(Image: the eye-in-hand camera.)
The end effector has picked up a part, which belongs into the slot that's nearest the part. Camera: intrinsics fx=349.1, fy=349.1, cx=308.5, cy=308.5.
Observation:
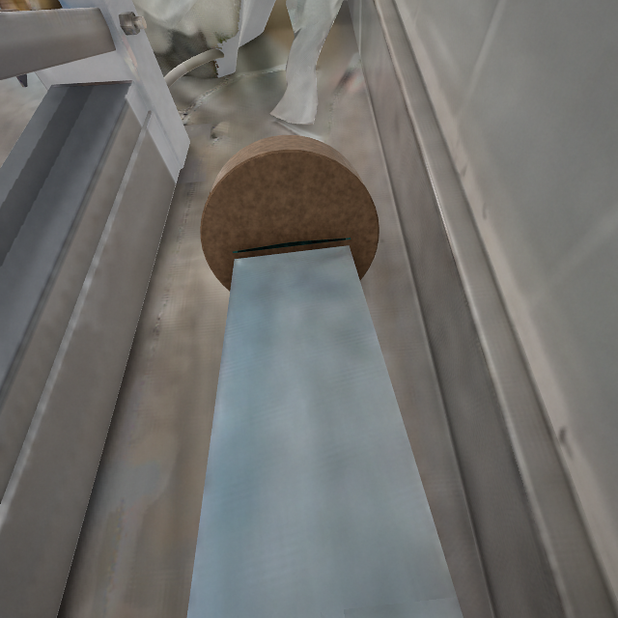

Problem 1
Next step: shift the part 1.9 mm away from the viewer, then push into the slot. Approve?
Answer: No. Swing the part's rear end 4° toward the viewer, pivoting on its leading end. Then make that move, and slide it straight in.
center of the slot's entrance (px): (291, 244)
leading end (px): (291, 252)
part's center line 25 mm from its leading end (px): (294, 289)
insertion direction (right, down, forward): [-0.07, -0.62, 0.78]
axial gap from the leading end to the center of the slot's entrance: 11.2 mm
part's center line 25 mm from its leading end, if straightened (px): (294, 286)
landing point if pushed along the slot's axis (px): (290, 240)
